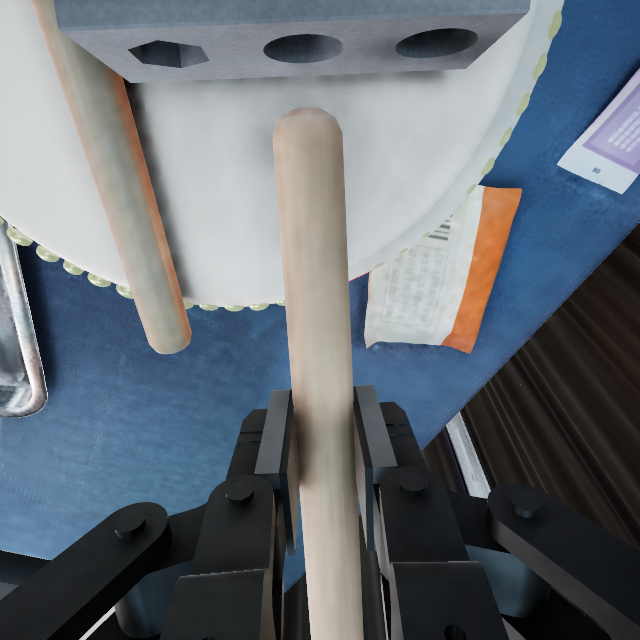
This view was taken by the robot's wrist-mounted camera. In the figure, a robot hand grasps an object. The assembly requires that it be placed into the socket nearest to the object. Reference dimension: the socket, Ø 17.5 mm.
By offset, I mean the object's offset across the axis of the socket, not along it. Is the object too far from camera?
No

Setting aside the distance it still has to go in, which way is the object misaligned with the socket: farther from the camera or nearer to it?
Nearer
